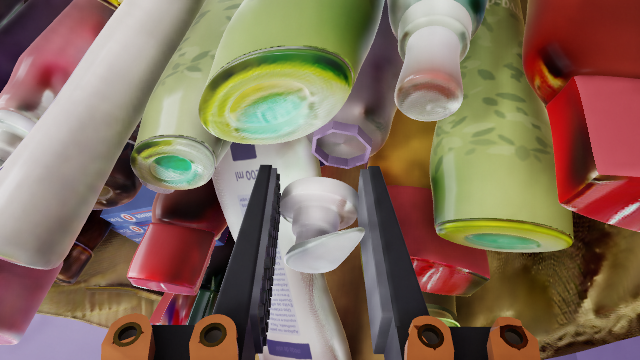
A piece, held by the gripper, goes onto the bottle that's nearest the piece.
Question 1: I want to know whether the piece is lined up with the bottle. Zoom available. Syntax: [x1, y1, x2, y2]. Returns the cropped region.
[220, 70, 440, 290]
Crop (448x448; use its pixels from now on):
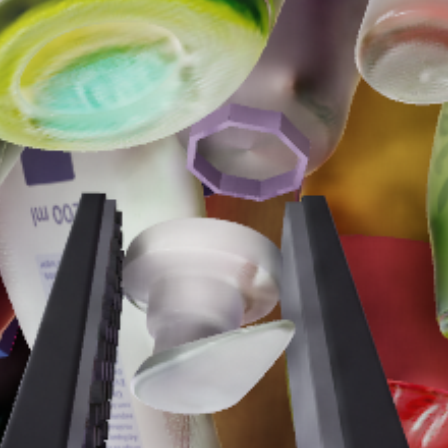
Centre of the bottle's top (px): [245, 163]
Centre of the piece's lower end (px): [205, 259]
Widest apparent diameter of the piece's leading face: 159 px
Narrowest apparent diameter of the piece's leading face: 85 px
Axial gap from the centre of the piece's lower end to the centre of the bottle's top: 22.7 mm
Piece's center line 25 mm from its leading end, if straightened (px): [183, 378]
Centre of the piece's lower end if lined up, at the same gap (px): [230, 255]
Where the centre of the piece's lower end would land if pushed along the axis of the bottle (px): [222, 169]
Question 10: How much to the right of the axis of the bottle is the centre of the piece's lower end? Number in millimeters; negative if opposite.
-4.6
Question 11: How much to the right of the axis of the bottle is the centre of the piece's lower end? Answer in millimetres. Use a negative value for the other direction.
-4.6
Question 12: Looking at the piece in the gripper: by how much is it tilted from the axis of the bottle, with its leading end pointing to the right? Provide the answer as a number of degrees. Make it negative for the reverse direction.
-5
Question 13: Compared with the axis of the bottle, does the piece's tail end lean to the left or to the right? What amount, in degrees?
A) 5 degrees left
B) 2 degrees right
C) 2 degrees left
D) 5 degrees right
D
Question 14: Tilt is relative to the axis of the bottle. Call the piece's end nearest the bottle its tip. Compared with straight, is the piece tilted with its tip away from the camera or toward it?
It's tilted with its tip away from the camera.
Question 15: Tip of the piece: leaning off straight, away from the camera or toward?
Away
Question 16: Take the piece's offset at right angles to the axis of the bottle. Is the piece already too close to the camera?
No
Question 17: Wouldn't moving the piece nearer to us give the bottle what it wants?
Yes
